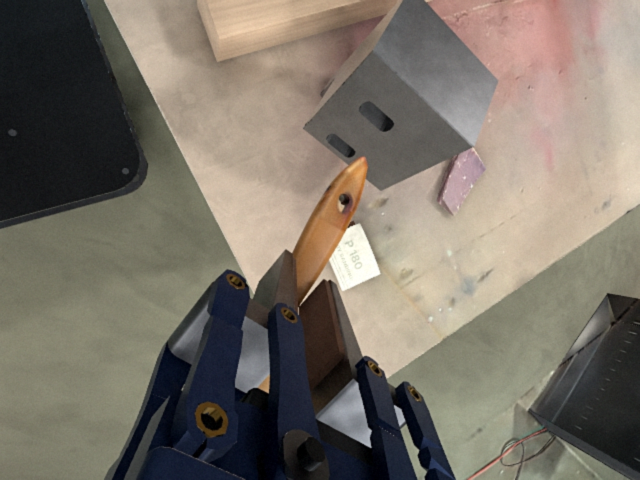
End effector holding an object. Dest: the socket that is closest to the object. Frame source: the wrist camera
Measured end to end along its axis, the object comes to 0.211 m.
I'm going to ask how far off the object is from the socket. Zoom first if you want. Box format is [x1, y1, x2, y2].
[250, 70, 460, 280]
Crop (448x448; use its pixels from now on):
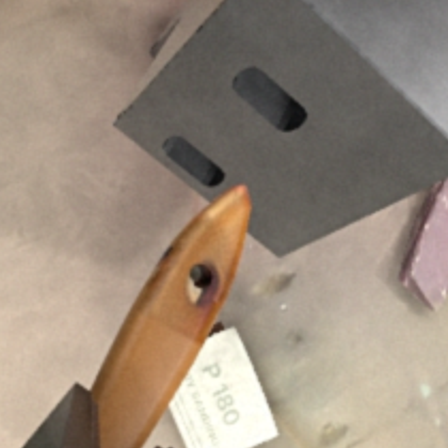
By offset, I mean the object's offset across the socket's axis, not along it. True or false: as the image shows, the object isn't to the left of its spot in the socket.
True
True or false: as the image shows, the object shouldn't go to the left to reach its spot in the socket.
False
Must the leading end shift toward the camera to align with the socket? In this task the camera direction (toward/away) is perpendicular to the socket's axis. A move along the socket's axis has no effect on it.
no
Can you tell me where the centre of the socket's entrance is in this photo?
(269, 100)
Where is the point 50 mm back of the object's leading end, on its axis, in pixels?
(160, 338)
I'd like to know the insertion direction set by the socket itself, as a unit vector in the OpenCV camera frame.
[0.43, -0.82, 0.37]
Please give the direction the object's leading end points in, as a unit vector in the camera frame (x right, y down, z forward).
[0.45, -0.83, 0.35]
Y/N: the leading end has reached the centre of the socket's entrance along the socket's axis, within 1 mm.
no
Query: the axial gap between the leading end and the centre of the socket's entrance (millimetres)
32.4 mm
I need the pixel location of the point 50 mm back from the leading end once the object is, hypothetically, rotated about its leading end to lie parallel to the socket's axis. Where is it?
(163, 337)
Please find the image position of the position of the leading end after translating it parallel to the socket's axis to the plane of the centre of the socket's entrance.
(286, 104)
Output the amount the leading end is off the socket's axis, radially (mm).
5.1 mm
